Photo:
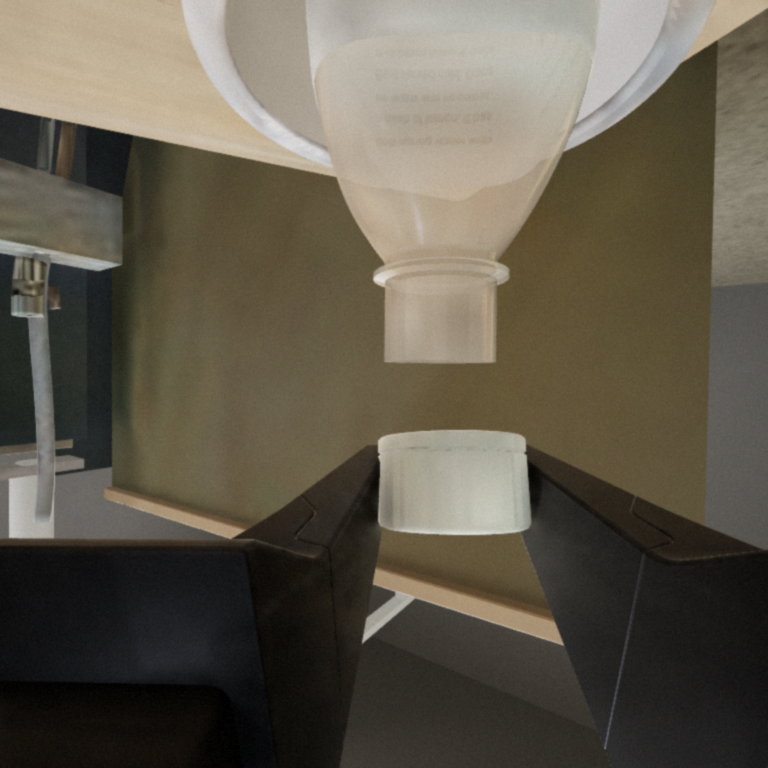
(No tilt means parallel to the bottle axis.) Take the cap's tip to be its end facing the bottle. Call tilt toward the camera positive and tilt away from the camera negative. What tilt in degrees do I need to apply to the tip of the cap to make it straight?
+14°

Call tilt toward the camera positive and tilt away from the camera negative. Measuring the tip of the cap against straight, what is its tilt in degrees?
-14°

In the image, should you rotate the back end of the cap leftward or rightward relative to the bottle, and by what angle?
Leftward, 2°

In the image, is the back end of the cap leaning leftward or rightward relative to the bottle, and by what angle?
Rightward, 2°

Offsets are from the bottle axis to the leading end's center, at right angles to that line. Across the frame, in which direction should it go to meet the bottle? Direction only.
left

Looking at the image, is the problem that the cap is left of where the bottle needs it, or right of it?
It's right of it.

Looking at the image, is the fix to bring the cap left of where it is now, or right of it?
The fix is to bring it left.
